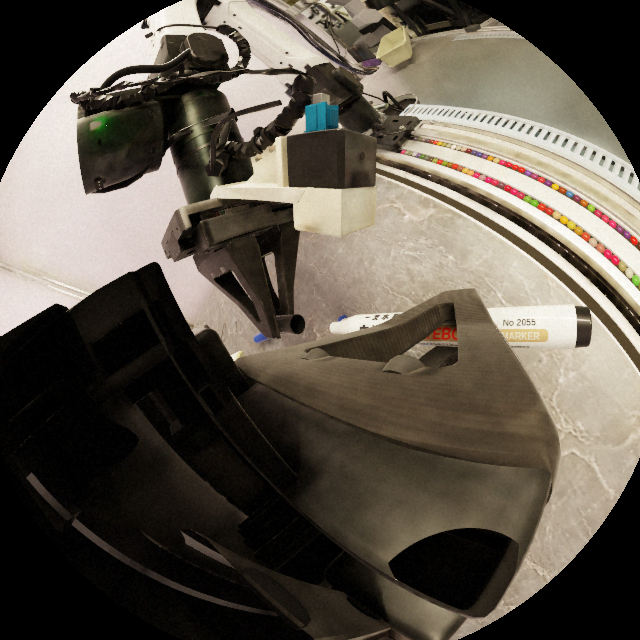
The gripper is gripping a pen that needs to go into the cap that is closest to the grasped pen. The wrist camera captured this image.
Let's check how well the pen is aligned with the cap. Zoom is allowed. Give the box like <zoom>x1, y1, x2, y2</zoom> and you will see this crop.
<zoom>250, 270, 370, 390</zoom>
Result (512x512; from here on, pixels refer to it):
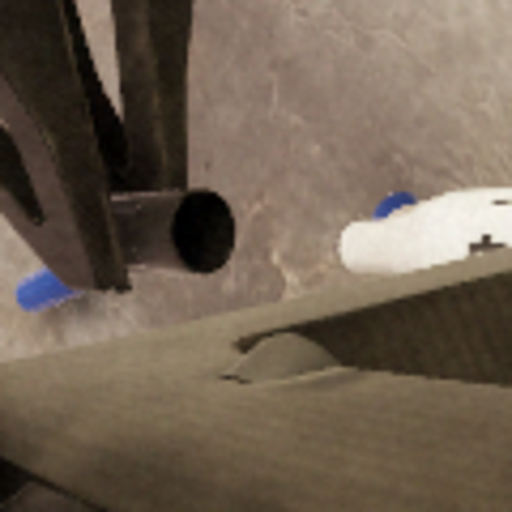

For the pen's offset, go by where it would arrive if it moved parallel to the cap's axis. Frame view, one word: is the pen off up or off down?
down
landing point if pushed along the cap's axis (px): [189, 247]
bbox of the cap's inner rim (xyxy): [173, 194, 232, 269]

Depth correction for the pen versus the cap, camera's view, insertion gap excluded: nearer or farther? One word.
farther

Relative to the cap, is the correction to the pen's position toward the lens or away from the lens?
Away from the lens
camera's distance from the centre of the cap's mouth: 16.7 cm
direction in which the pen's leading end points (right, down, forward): [-0.60, 0.02, 0.80]
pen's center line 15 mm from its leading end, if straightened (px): [420, 246]
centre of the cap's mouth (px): [203, 231]
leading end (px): [335, 247]

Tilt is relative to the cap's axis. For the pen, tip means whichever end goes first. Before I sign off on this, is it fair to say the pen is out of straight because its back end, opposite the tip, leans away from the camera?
No

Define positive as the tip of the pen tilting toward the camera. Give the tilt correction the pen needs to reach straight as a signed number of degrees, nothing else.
7
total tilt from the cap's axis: 7 deg
